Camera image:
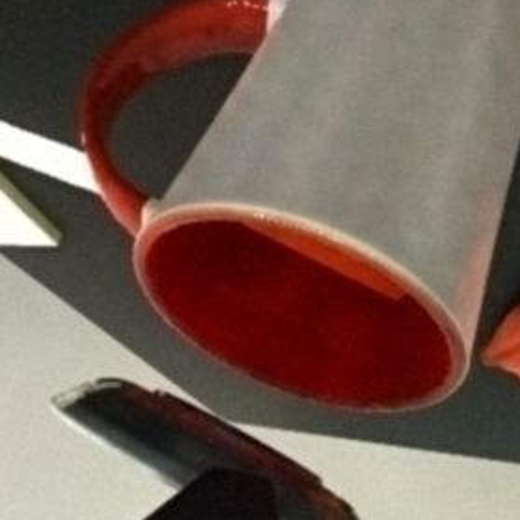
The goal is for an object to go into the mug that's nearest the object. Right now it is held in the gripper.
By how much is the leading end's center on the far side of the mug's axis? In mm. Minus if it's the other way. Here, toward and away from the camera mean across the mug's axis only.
-4.2

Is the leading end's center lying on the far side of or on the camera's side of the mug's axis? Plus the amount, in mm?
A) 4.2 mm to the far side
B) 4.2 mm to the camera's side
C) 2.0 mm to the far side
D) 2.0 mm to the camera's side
B

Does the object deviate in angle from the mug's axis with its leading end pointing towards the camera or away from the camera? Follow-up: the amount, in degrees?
12° towards

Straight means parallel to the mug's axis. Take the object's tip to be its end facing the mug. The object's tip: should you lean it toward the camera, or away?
away

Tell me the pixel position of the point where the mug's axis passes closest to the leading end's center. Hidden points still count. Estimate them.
(243, 440)

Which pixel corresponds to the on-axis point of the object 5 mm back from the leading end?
(230, 452)

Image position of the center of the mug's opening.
(288, 333)

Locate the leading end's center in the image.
(239, 434)

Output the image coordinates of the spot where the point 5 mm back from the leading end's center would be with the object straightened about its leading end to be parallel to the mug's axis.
(232, 452)

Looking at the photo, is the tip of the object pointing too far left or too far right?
It's pointing too far right.

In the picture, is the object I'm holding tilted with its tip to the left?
No

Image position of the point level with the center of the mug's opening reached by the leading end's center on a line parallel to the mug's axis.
(286, 325)
